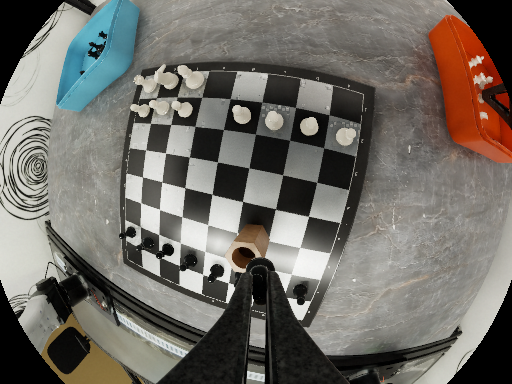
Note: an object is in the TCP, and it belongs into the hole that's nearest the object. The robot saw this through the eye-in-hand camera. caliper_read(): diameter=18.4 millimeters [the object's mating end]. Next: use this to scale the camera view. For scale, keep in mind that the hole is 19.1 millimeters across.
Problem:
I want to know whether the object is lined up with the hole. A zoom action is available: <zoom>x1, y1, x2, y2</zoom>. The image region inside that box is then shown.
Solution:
<zoom>190, 210, 300, 320</zoom>
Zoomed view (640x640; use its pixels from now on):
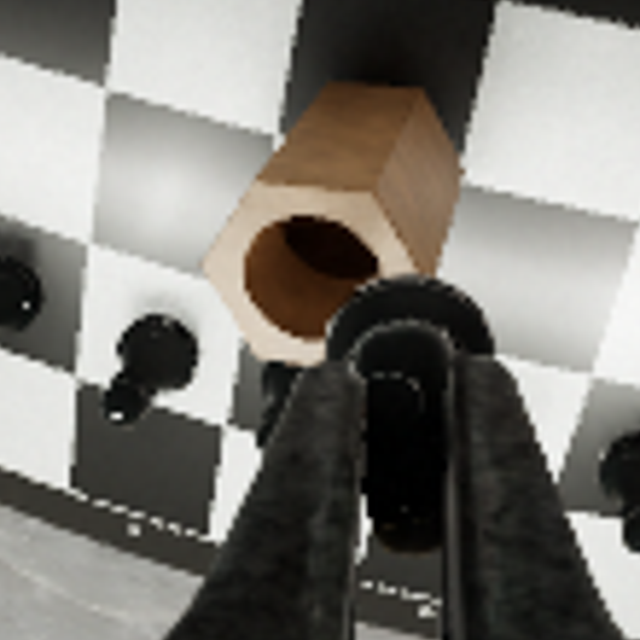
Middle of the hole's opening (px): [312, 280]
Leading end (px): [410, 339]
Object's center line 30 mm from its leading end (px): [404, 513]
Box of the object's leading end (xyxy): [329, 269, 491, 403]
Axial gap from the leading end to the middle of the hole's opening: 21.1 mm
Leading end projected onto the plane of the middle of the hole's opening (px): [434, 256]

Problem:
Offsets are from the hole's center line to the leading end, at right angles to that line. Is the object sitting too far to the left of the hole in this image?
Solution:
No

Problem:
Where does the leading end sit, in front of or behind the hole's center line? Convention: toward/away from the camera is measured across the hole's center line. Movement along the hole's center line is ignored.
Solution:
In front

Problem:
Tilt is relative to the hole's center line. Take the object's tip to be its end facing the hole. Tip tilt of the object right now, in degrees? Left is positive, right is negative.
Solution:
+7.4°

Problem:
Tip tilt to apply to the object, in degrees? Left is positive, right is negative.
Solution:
-7.4°
